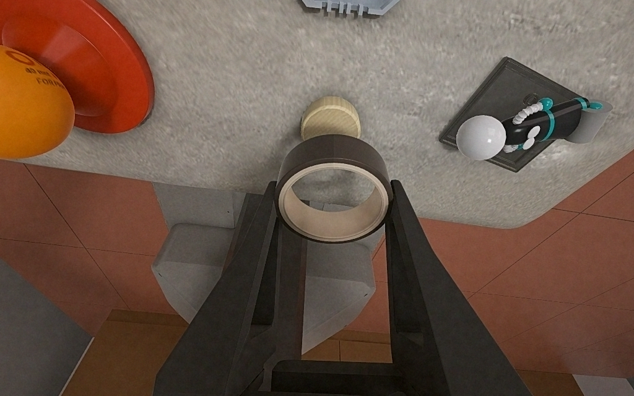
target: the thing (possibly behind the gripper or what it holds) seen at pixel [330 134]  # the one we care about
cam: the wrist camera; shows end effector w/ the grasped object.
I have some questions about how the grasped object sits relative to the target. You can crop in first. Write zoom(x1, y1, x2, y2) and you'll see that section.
zoom(240, 50, 450, 260)
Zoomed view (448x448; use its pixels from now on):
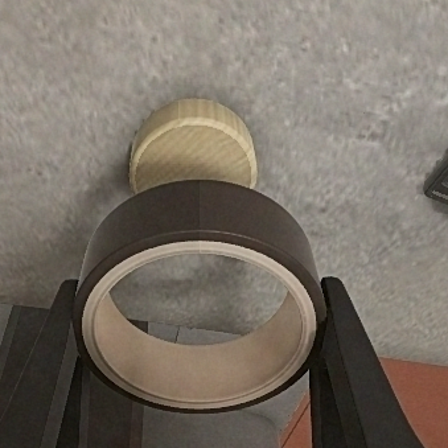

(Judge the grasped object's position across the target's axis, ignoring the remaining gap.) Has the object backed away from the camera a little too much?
Yes

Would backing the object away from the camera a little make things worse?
Yes

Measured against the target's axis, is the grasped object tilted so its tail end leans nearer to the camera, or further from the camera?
nearer

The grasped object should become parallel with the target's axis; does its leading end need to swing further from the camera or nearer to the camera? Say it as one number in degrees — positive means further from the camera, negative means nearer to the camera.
-2

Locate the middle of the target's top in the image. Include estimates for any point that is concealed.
x=193, y=179

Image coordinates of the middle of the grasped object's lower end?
x=197, y=280

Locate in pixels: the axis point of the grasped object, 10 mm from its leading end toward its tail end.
x=197, y=312

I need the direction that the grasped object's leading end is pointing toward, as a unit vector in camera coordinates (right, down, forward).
[0.04, -0.68, 0.73]

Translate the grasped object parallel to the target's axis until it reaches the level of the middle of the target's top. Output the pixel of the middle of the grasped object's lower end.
x=194, y=195

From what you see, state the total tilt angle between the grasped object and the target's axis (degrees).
2
